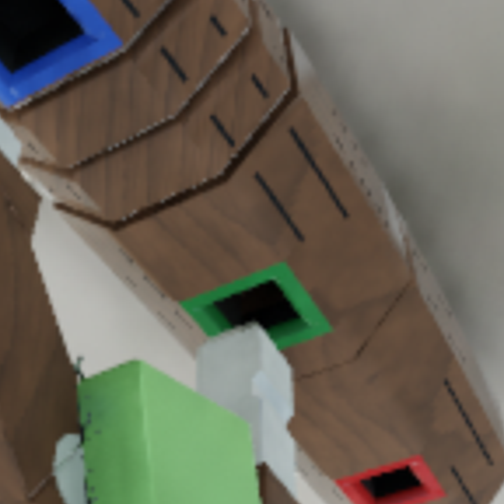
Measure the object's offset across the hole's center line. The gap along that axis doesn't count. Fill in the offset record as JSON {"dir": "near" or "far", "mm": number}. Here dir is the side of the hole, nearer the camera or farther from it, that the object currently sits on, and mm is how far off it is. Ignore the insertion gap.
{"dir": "near", "mm": 5.1}
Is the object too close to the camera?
Yes.
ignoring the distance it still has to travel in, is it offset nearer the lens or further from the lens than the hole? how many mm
nearer the lens, 5.1 mm
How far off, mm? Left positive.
2.7 mm
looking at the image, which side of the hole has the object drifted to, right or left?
left
